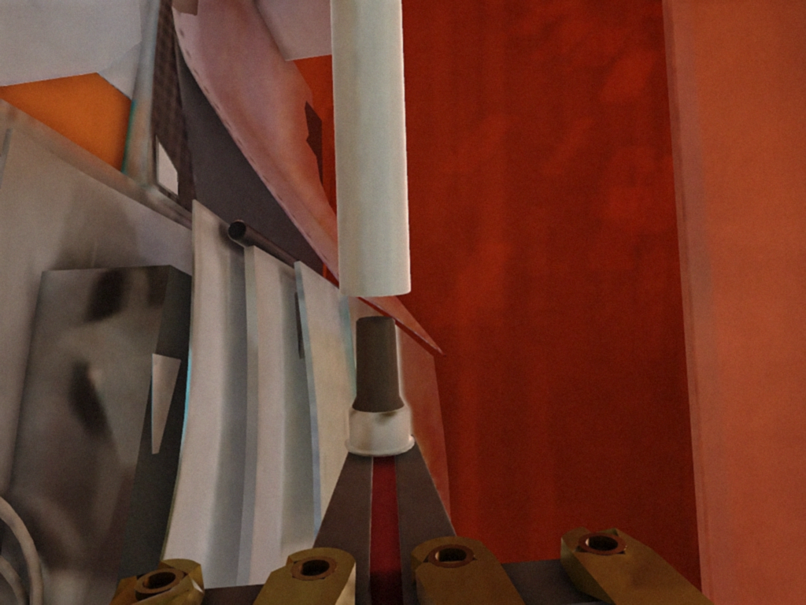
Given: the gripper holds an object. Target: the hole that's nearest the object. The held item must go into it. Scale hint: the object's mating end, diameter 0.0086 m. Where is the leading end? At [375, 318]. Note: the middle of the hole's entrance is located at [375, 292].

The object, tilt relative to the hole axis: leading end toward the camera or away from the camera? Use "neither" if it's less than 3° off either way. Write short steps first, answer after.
Leading end at [375, 318]
20 mm back along its center line: [378, 411]
If it were straight, that would be at [379, 411]
The difference has a component of 0.1 px toward the camera
At about 1.31 px/mm, that's 0.1 / 1.31 = 0.1 mm
Its rear end leans asin(0.1 / 20) = 0° that way
=> neither
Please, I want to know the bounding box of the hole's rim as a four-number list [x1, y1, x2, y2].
[344, 289, 405, 295]
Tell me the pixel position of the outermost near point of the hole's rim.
[375, 295]
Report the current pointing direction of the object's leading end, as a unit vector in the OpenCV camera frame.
[-0.03, -0.99, -0.12]
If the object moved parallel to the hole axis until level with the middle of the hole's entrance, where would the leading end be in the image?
[374, 293]
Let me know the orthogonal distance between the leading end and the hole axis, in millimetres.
1.8 mm
